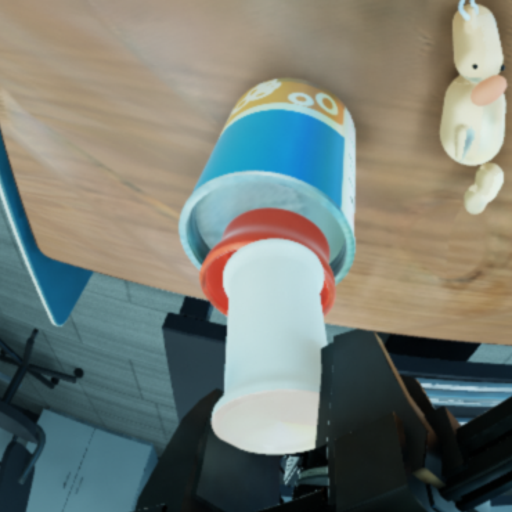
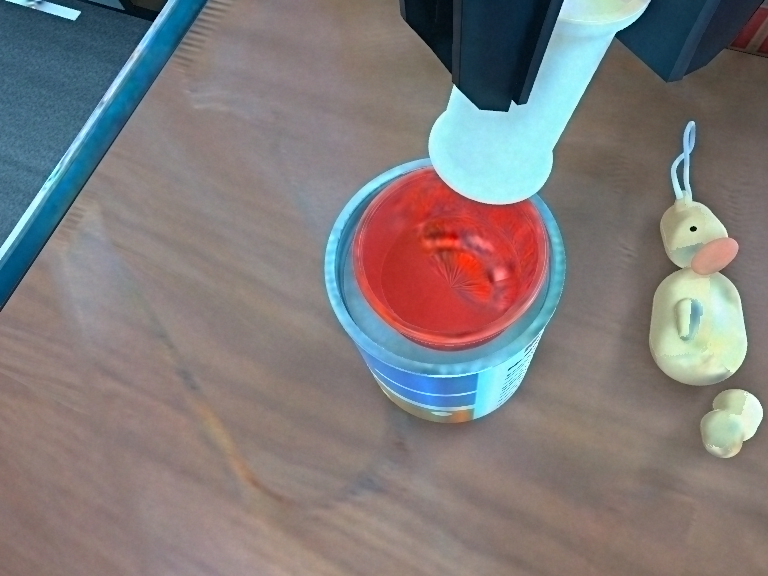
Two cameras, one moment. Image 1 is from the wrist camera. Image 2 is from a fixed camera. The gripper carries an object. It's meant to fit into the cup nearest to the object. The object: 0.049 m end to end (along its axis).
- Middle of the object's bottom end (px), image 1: (273, 277)
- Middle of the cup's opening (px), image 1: (265, 293)
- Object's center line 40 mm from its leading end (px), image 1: (278, 393)
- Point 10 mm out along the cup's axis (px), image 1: (260, 316)
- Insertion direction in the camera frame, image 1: [0.17, -0.58, 0.80]
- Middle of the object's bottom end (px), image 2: (489, 153)
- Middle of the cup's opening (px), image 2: (448, 246)
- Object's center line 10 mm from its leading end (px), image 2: (501, 124)
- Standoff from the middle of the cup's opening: 10 mm
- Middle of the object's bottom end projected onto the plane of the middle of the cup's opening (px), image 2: (487, 177)
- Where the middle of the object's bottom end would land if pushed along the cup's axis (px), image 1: (278, 252)

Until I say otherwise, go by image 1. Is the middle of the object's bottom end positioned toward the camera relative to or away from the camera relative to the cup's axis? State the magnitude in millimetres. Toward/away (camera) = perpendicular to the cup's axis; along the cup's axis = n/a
Toward, 21 mm

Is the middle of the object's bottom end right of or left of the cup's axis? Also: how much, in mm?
Right, 1 mm

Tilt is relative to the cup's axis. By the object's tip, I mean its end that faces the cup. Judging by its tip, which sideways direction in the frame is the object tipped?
Left

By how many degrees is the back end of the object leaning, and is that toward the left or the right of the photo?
9.6°, toward the right.

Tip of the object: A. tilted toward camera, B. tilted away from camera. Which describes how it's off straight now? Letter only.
B

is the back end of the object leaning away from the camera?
no

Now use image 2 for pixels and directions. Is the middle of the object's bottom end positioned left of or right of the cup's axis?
Right

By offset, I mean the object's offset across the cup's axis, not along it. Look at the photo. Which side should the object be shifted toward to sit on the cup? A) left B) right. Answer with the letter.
A
